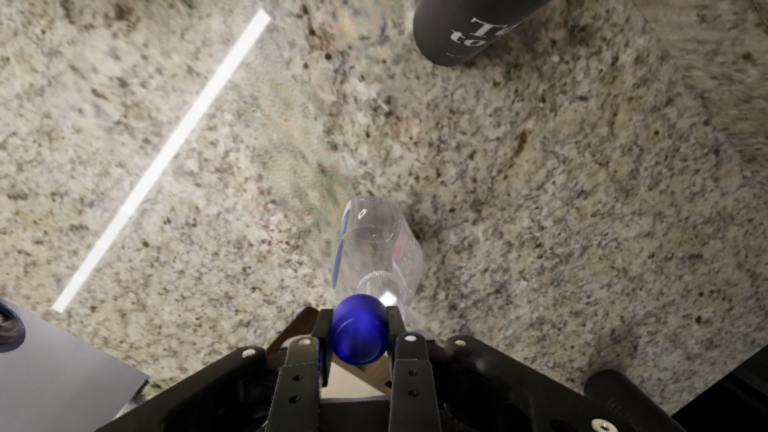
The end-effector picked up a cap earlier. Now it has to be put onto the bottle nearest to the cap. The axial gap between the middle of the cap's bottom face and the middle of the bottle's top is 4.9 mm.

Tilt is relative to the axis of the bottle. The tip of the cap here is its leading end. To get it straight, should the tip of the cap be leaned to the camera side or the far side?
Lean it 6° to the camera side.

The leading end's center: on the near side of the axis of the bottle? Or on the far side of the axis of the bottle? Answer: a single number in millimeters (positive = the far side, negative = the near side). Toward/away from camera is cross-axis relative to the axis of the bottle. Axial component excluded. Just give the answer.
-1

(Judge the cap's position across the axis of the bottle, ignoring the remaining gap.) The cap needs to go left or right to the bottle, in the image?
Right

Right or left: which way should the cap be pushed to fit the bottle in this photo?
It should be pushed to the right.
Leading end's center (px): (360, 319)
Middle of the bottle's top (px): (383, 314)
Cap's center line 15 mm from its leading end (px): (360, 336)
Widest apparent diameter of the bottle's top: 45 px
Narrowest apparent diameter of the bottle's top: 38 px
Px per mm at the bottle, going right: 1.8
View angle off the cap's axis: 30°
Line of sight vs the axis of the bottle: 35°
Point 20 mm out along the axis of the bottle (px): (385, 338)
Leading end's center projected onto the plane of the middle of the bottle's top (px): (360, 314)
